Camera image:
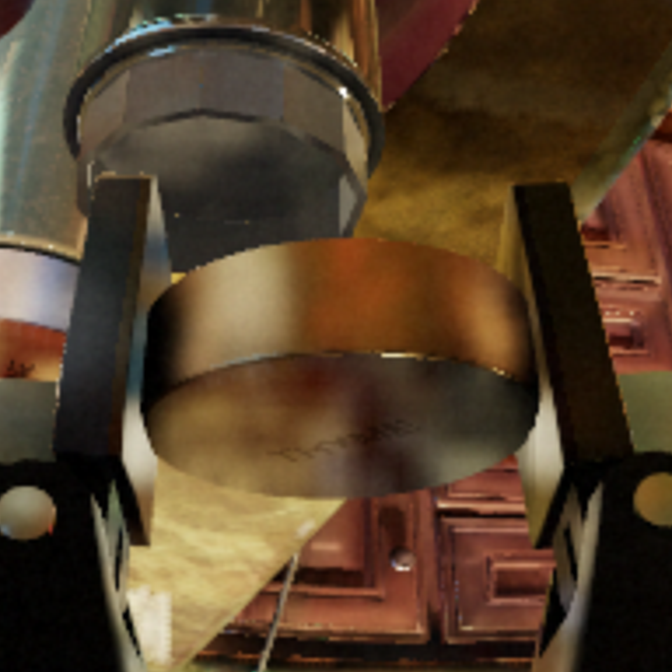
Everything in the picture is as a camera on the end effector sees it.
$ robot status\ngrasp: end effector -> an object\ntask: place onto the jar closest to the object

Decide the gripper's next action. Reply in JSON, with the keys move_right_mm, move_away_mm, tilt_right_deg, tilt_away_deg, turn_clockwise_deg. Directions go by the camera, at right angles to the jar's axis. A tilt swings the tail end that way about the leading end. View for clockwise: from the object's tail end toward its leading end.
{"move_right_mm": -14.5, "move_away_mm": 3.1, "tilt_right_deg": -1, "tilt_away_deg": -2, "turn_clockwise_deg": 0}
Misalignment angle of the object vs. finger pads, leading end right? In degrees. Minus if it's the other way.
-1
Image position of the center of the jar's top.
(218, 204)
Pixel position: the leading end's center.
(338, 337)
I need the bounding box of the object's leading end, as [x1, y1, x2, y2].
[144, 237, 529, 409]
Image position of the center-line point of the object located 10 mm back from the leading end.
(341, 417)
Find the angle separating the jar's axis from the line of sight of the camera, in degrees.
54°
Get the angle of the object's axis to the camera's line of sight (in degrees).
63°
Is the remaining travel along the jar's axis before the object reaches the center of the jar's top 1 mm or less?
No
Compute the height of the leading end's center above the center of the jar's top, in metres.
0.0207 m
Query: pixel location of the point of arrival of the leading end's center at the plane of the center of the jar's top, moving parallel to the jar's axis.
(334, 192)
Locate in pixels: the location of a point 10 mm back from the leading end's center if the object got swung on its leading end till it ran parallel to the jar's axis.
(340, 416)
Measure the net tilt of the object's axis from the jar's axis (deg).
2°
